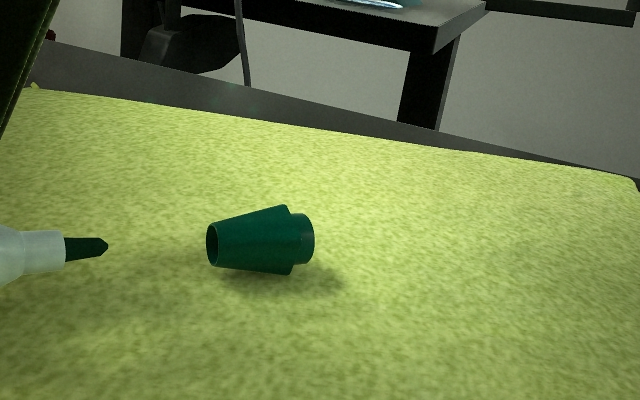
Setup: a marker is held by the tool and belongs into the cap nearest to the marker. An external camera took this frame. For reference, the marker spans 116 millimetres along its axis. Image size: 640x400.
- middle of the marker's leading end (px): (107, 246)
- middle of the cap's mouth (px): (212, 244)
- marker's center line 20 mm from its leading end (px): (24, 252)
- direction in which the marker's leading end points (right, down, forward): [0.78, -0.04, 0.62]
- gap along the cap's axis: 28.5 mm
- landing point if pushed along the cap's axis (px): (214, 239)

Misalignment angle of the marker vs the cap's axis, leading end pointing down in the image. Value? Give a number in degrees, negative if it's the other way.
-1

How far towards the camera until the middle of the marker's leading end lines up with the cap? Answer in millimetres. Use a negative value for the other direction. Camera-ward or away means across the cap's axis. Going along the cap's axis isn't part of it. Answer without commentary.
-2.5

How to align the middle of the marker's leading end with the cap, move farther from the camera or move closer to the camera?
farther

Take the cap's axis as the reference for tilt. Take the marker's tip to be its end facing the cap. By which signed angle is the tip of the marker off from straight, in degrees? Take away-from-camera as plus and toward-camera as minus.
+11°

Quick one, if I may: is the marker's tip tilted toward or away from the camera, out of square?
Away

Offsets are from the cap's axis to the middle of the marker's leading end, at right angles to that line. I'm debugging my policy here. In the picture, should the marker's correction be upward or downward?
Downward
